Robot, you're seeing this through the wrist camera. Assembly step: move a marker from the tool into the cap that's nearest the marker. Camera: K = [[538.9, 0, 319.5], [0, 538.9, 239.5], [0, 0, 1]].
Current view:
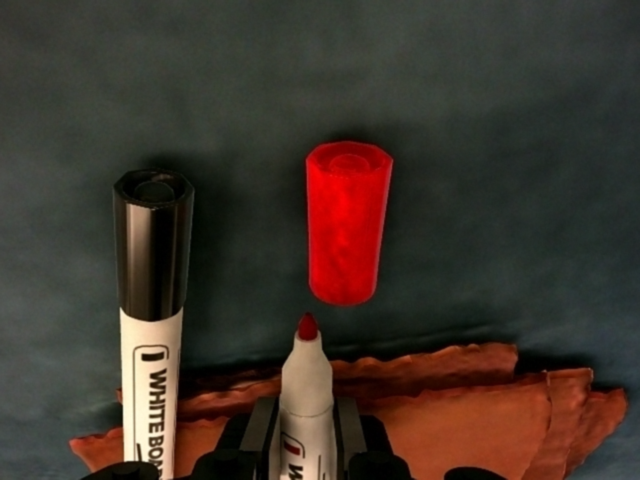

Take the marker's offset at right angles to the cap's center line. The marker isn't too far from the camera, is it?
Yes, it is.

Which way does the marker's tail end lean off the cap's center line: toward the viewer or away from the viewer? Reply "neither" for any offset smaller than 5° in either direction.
Toward

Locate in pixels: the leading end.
[308, 314]

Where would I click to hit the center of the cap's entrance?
[342, 285]

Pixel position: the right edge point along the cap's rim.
[371, 286]

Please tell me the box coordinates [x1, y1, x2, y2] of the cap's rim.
[313, 268, 371, 303]

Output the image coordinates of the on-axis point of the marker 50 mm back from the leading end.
[305, 463]

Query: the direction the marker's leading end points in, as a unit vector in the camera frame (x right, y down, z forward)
[0.03, -0.90, -0.44]

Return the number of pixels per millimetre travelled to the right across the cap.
4.5

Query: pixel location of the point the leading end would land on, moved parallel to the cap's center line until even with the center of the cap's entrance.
[308, 277]

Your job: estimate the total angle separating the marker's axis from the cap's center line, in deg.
7°
